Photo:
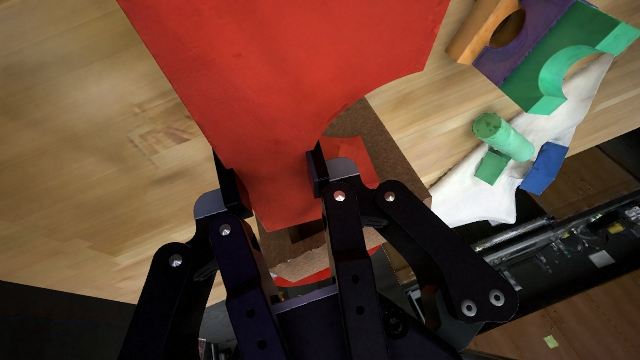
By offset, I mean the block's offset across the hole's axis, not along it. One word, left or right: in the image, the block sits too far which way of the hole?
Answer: left

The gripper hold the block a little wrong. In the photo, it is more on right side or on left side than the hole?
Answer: Left side

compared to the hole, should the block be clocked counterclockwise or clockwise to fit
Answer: counterclockwise

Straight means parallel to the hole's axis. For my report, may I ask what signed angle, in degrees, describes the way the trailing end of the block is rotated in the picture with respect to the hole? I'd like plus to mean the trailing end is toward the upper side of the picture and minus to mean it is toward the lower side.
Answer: -2.5°

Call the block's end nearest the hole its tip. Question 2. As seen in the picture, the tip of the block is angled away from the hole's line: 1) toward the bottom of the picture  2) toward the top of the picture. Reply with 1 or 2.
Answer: 2

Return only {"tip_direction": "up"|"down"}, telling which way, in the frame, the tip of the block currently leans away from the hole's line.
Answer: {"tip_direction": "up"}

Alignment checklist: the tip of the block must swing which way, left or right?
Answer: right
